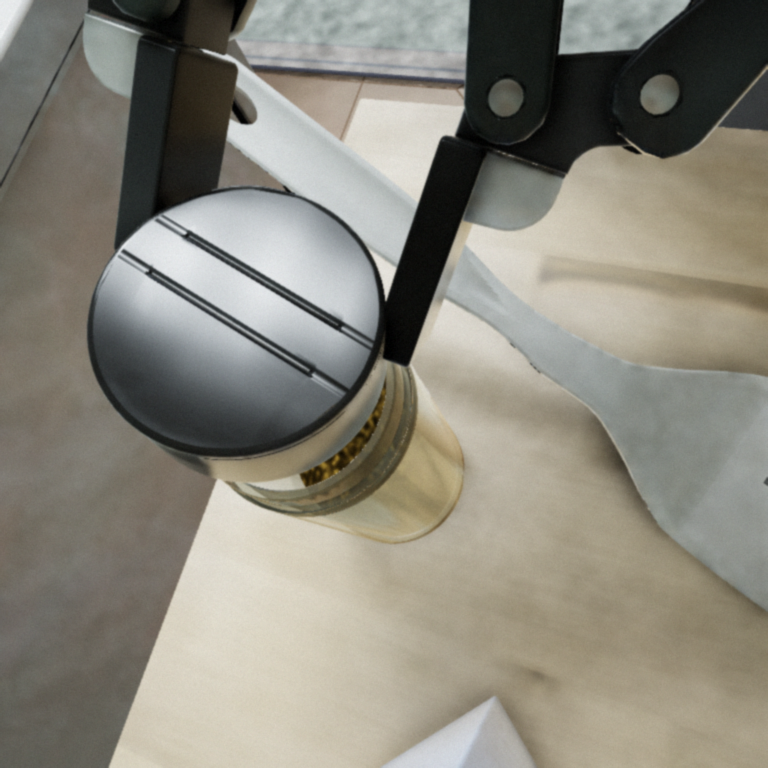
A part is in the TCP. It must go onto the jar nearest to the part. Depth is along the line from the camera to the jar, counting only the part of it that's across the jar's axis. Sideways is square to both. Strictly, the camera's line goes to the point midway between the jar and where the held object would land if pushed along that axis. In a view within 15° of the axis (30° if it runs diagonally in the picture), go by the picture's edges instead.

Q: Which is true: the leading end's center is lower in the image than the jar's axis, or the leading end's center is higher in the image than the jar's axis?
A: Higher
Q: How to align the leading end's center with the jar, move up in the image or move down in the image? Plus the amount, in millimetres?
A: Down, 1.7 mm
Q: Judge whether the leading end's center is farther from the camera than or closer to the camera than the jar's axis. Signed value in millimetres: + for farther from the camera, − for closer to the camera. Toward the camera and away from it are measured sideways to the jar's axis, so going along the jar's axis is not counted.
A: 5.4
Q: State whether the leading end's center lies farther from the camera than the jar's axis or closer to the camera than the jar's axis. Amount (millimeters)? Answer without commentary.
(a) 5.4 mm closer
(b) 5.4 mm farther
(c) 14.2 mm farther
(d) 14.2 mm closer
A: b
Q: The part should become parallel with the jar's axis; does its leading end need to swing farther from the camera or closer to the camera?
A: Closer
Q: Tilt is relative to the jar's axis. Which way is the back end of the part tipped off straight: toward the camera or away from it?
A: The back end is tipped toward the camera.
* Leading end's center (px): (259, 355)
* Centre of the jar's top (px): (288, 389)
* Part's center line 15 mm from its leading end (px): (242, 322)
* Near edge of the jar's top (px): (370, 455)
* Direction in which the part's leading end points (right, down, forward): [0.00, 0.34, 0.94]
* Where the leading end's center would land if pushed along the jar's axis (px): (275, 368)
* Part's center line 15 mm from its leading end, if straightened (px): (221, 325)
